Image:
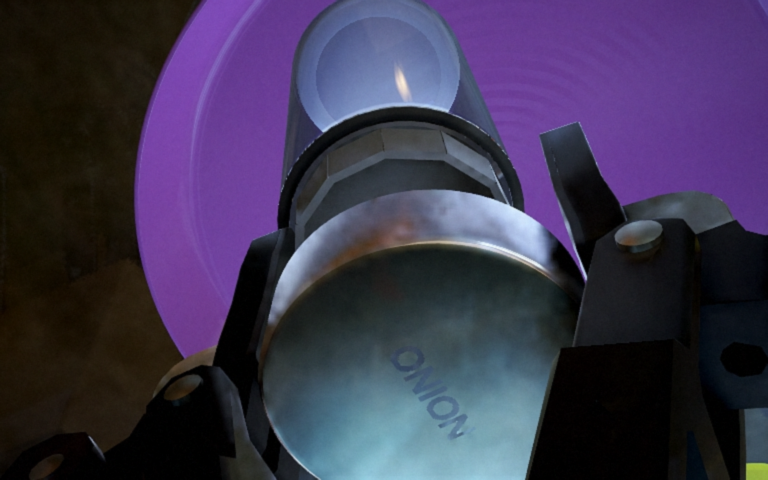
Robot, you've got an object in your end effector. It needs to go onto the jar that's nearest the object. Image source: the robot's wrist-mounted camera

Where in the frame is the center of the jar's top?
(406, 252)

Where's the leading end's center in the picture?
(430, 331)

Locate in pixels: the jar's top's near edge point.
(388, 150)

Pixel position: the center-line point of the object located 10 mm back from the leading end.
(431, 377)

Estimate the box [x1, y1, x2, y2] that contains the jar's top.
[293, 150, 518, 344]

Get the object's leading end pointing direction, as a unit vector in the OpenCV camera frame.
[0.02, -0.49, 0.87]

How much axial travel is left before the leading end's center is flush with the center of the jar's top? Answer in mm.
27.1 mm

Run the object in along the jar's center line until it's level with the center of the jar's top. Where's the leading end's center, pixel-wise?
(412, 233)

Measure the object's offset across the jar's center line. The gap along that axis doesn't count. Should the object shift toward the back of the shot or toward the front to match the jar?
Toward the back

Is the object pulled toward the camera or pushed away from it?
pulled

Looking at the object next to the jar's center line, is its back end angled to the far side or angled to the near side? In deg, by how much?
1 degree to the near side

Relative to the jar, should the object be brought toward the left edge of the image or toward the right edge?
It should be brought toward the left edge.

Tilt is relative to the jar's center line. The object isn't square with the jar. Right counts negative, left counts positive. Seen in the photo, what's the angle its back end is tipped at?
5°

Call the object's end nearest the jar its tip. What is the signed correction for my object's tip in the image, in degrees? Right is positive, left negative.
-5°
